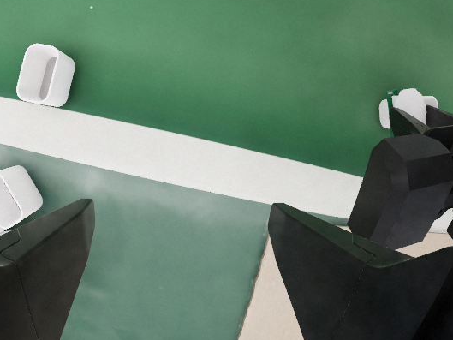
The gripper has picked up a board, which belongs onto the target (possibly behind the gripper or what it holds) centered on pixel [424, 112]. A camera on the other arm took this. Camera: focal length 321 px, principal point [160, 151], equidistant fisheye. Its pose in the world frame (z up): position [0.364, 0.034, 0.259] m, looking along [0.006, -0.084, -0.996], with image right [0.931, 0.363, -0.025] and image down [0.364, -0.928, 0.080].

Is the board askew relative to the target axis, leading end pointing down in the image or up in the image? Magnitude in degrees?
Up, 0.8°

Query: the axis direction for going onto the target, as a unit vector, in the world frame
[0.00, 0.00, -1.00]

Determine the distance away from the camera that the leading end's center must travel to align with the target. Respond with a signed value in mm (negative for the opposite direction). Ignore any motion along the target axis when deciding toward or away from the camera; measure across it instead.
28.5

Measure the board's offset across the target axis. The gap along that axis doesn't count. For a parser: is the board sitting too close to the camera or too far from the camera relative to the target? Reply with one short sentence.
It is too close to the camera.

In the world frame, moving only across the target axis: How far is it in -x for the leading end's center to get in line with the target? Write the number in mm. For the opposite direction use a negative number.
-25.7

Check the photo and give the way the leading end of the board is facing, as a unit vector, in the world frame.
[-0.02, 0.01, -1.00]

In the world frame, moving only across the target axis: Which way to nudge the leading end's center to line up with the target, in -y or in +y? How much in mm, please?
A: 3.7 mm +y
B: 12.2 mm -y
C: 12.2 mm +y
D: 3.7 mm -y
C

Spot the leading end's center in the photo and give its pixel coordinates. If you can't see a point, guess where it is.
[404, 112]

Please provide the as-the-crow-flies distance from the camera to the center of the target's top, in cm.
30.4 cm

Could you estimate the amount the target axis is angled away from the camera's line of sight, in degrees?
45.7°

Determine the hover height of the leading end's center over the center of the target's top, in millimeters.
3.6 mm

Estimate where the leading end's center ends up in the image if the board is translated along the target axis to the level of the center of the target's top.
[401, 112]

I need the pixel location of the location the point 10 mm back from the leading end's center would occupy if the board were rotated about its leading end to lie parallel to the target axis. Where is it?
[412, 112]
